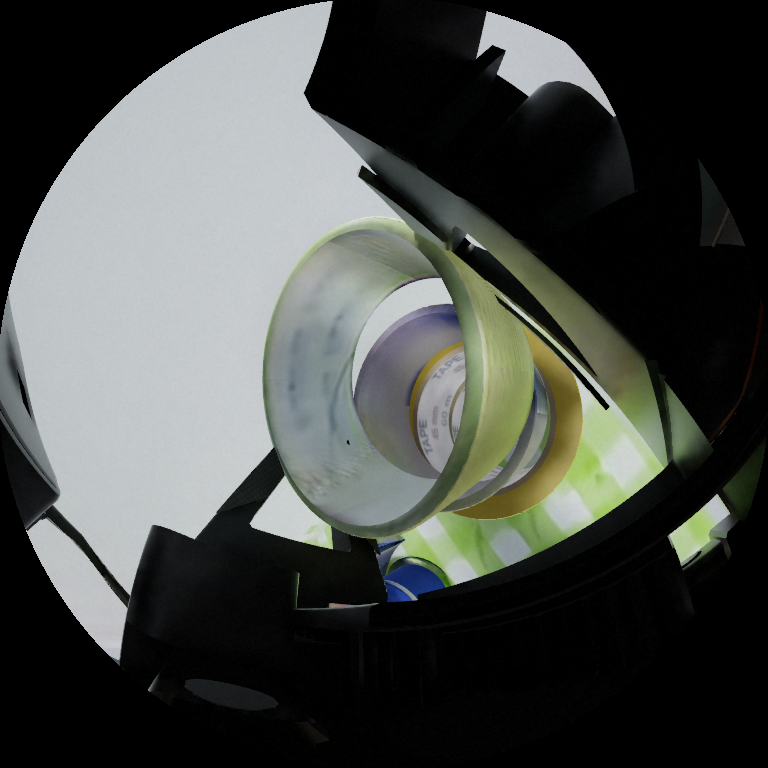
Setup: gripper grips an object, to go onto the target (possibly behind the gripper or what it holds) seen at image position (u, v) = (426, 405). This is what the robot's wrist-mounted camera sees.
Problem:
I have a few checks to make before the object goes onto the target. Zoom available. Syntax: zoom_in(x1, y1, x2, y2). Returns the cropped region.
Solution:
zoom_in(290, 160, 670, 540)
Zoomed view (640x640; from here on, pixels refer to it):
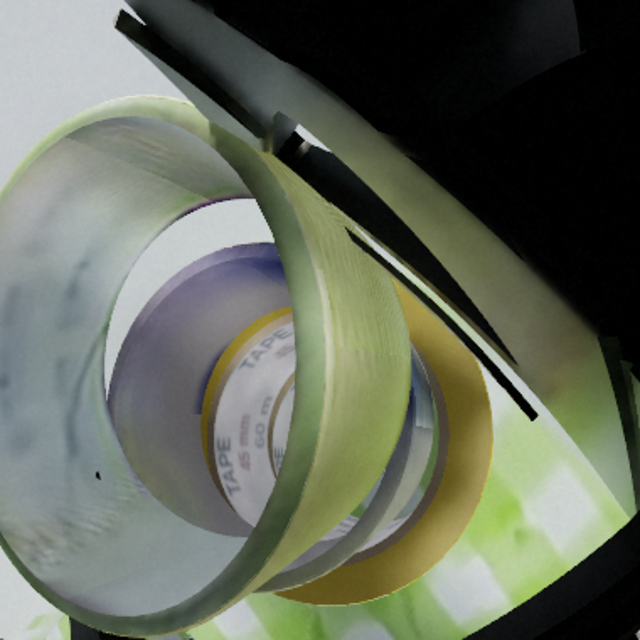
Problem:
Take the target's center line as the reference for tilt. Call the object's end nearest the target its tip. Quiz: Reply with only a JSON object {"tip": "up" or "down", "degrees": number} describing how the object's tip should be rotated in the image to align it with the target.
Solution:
{"tip": "down", "degrees": 8}
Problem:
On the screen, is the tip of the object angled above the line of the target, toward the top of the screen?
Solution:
Yes
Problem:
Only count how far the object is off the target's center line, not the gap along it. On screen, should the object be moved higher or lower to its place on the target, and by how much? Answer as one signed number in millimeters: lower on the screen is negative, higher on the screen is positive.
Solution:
-9.8 mm
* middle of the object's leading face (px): (219, 367)
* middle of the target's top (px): (230, 414)
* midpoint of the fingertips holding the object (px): (136, 316)
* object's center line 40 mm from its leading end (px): (71, 365)
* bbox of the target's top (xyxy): [105, 240, 413, 593]
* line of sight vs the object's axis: 34 degrees
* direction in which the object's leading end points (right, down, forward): [0.67, -0.01, 0.74]
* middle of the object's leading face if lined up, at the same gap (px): (213, 412)
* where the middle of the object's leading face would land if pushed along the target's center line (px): (235, 372)
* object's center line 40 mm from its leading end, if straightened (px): (77, 330)
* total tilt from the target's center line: 8 degrees
